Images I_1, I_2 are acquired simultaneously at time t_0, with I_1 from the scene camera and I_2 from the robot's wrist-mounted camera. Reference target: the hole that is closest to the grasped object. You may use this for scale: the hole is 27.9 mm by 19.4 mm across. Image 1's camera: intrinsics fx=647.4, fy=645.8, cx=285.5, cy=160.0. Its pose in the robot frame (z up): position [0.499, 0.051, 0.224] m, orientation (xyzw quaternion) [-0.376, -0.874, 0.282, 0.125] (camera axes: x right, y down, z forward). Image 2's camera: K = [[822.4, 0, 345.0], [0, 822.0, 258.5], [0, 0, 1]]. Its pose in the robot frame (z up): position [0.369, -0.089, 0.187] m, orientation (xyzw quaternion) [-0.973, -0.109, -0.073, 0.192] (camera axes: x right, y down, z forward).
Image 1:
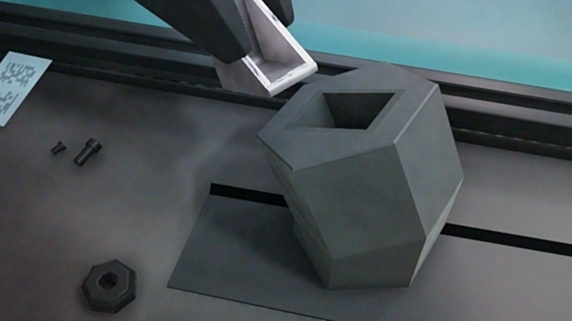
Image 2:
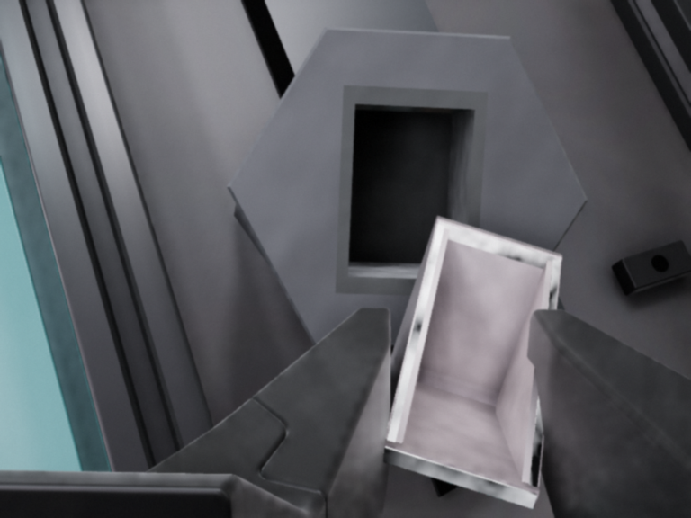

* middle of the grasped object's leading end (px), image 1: (269, 80)
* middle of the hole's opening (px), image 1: (342, 110)
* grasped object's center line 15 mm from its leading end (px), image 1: (254, 35)
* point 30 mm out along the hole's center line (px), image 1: (310, 24)
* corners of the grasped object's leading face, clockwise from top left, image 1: (223, 89), (267, 65), (318, 71), (271, 98)
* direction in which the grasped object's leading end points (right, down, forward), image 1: [0.29, 0.86, 0.42]
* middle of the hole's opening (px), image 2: (410, 193)
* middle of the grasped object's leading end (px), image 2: (468, 320)
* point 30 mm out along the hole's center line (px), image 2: (445, 207)
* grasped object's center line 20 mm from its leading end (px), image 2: (483, 355)
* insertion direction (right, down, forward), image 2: [-0.07, -0.14, 0.99]
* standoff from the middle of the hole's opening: 15.7 mm
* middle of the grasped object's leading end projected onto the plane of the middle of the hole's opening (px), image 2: (448, 301)
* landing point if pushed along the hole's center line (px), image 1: (287, 121)

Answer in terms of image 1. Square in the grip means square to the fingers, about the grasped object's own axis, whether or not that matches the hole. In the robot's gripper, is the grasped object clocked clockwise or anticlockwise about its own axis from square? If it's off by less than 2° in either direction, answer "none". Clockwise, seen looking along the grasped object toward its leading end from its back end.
clockwise

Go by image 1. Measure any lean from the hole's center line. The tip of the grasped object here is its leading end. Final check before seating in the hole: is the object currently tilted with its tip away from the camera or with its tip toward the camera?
It is tilted with its tip 6° toward the camera.

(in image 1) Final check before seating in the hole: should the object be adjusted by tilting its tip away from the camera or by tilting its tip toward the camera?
It should be adjusted by tilting its tip 6° away from the camera.

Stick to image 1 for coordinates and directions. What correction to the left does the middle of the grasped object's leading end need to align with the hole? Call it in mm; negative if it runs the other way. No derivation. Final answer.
-17.7

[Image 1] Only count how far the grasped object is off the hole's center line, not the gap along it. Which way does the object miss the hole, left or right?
left

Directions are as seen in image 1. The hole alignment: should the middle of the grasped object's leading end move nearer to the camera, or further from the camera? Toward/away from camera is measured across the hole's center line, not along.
nearer

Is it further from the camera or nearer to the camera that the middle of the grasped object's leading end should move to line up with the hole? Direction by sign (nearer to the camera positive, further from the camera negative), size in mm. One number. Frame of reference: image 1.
6.9

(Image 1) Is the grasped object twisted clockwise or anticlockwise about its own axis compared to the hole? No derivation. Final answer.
clockwise

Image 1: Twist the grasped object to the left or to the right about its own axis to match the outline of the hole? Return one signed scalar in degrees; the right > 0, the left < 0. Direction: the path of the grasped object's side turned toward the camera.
15
